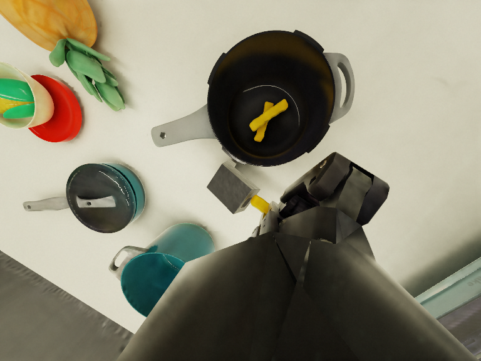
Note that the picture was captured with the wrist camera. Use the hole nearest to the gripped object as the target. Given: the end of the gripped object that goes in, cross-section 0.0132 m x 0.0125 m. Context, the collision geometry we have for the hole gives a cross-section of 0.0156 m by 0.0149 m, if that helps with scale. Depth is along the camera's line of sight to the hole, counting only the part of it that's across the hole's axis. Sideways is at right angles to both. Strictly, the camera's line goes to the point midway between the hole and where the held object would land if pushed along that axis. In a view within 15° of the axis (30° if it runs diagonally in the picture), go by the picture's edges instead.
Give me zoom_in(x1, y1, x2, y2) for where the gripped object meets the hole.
zoom_in(210, 160, 310, 260)
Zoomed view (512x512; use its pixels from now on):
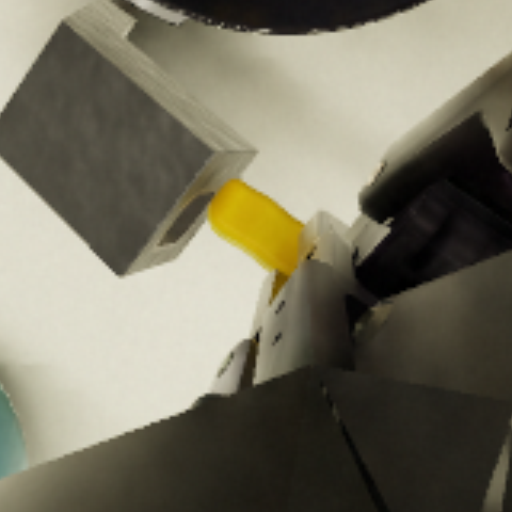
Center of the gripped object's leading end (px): (215, 193)
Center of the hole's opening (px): (186, 219)
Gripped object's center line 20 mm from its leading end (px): (288, 251)
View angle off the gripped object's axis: 82°
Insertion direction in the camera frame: [-0.70, -0.61, 0.36]
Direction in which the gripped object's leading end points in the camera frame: [-0.76, -0.59, 0.27]
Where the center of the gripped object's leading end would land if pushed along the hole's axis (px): (207, 186)
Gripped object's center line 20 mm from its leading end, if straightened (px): (284, 255)
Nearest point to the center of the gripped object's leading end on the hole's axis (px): (194, 226)

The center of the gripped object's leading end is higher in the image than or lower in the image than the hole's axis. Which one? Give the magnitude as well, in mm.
Higher, 8.6 mm

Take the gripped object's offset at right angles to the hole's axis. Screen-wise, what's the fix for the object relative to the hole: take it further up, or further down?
Take it further down on the screen.

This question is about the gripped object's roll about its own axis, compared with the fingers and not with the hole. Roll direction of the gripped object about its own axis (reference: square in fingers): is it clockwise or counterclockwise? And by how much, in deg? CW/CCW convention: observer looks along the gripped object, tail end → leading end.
Clockwise, 25°

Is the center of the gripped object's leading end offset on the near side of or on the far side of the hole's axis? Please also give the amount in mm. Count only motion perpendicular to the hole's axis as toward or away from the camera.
Unclear from this view: somewhere between 14.0 mm to the near side and 1.0 mm to the near side. A closer look or another angle would help.

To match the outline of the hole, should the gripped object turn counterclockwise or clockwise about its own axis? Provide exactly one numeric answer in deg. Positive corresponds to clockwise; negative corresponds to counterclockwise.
-25
